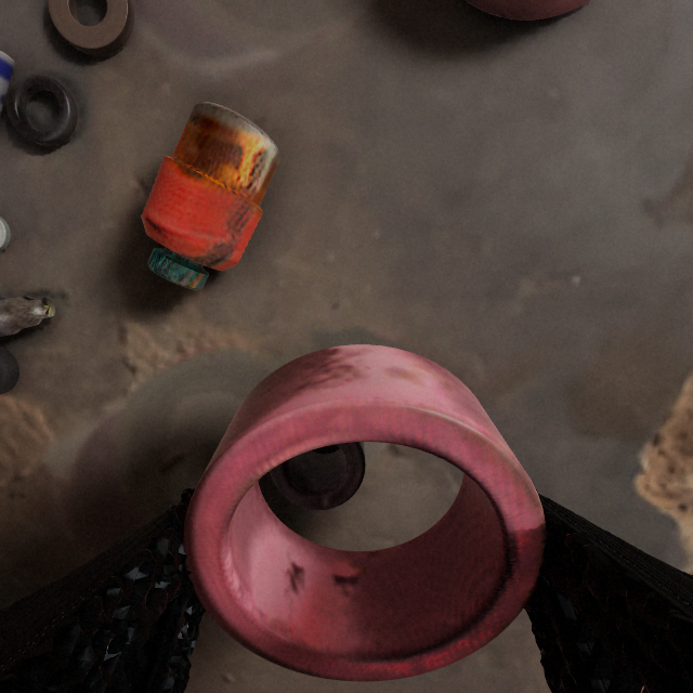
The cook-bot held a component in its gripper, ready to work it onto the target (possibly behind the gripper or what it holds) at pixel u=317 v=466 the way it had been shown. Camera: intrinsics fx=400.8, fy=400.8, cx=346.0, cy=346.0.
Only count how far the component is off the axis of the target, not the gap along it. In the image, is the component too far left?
No
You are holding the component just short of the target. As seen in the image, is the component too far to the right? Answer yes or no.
Yes
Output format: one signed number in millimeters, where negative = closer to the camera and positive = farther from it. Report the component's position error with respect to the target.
-4
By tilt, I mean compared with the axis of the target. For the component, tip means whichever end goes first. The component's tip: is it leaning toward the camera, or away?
toward
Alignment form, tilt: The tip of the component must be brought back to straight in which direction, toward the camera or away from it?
The tip must be brought back 11° away from the camera.
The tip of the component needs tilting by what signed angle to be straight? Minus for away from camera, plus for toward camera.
-11°
